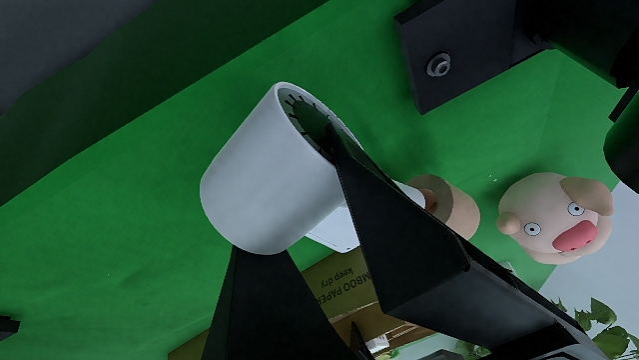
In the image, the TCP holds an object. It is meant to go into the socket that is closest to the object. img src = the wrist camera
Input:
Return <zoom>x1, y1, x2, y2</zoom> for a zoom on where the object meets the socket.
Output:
<zoom>360, 150, 460, 250</zoom>
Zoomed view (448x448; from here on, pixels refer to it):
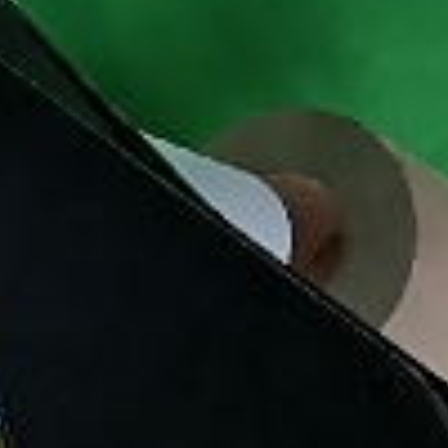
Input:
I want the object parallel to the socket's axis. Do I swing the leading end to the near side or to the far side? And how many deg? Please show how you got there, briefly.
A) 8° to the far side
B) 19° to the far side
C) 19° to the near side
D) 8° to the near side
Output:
If it were straight, the object would be seen about 32° from end-on
It's seen about 24° from end-on
Its tail end leans 32 - 24 = 8° to the near side, so its leading end points to the far side
Answer: D
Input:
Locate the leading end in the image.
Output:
(223, 242)
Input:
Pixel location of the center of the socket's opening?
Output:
(276, 242)
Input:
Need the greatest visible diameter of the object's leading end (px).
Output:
144 px
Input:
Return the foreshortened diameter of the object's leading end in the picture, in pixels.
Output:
136 px
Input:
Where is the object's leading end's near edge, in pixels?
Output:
(287, 271)
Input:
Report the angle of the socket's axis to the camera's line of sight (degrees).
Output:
31°
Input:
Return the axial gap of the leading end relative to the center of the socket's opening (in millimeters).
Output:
15.8 mm
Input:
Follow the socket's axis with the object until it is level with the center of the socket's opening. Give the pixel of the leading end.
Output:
(268, 262)
